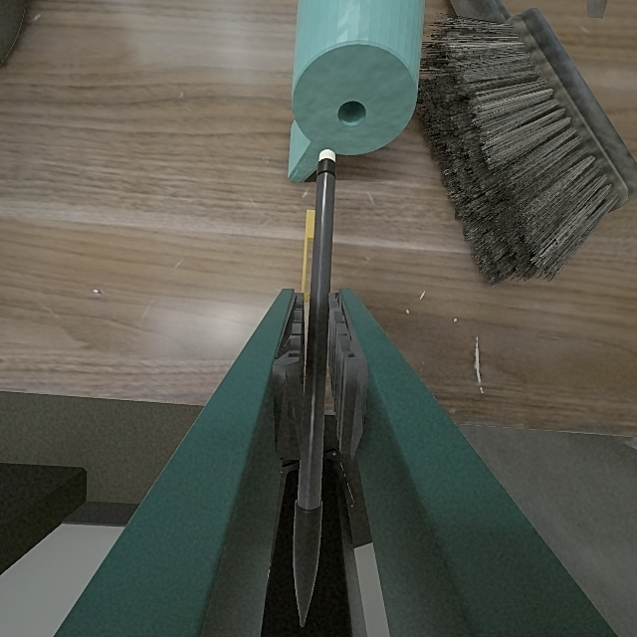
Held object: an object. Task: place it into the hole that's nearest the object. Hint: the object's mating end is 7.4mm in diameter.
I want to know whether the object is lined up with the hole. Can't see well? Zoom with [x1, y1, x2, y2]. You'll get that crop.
[270, 50, 460, 240]
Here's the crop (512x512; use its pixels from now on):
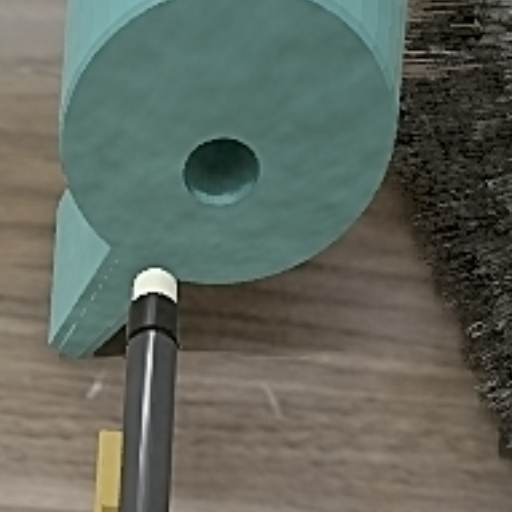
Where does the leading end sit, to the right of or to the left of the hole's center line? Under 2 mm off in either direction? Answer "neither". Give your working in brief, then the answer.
Leading end at (155,283), hole at (220,173)
Gap along the axis ≈ 15.8 mm
Pushed straight in, it lands at (163,169)
Its miss has a component of 57.5 px to the left
Scale that way ≈ 7.04 px/mm
Offset = 57.5 / 7.04 = 8.2 mm
Answer: Left
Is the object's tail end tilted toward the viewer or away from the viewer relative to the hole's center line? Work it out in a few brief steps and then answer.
If it were straight, the object would be seen about 56° from end-on
It's seen about 45° from end-on
Its tail end leans 56 - 45 = 11° toward the viewer, so its leading end points away from the viewer
Answer: Toward
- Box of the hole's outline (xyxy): [183, 138, 259, 204]
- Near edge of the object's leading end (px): (155,263)
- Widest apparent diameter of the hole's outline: 77 px
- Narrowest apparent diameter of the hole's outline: 66 px
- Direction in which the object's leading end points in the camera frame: [0.05, -0.99, 0.14]
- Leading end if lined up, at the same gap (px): (212,287)
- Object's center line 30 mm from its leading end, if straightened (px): (140,495)
